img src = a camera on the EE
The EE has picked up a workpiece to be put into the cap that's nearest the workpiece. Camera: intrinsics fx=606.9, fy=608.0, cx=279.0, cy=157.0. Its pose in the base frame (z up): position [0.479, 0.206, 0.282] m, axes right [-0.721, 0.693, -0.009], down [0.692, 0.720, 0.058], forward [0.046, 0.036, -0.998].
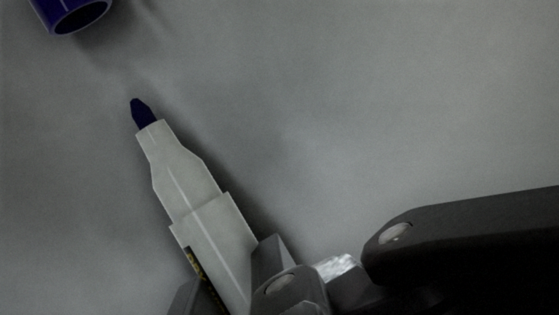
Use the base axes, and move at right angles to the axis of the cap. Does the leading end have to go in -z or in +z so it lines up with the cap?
-z
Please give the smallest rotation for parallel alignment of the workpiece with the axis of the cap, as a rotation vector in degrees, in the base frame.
[-4, 1, 1]
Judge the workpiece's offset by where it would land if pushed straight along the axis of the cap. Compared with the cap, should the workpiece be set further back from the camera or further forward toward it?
Further back
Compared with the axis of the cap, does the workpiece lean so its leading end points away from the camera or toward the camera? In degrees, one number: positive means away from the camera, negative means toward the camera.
3.4
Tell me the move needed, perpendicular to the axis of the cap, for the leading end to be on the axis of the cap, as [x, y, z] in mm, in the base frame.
[0.5, -0.1, -2.0]
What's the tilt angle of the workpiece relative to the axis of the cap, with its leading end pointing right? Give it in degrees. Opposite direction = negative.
1.2
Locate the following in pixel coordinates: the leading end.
[132, 98]
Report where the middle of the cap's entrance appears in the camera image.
[81, 18]
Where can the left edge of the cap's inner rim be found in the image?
[55, 32]
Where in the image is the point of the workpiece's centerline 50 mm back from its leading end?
[248, 292]
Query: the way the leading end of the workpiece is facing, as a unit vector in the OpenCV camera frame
[-0.52, -0.86, 0.01]
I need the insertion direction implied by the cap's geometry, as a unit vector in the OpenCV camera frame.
[-0.53, -0.85, -0.05]
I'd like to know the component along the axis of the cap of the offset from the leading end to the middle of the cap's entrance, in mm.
21.5 mm
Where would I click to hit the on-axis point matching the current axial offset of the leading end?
[132, 100]
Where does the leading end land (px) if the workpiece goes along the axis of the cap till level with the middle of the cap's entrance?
[80, 15]
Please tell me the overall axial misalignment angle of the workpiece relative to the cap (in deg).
3.7°
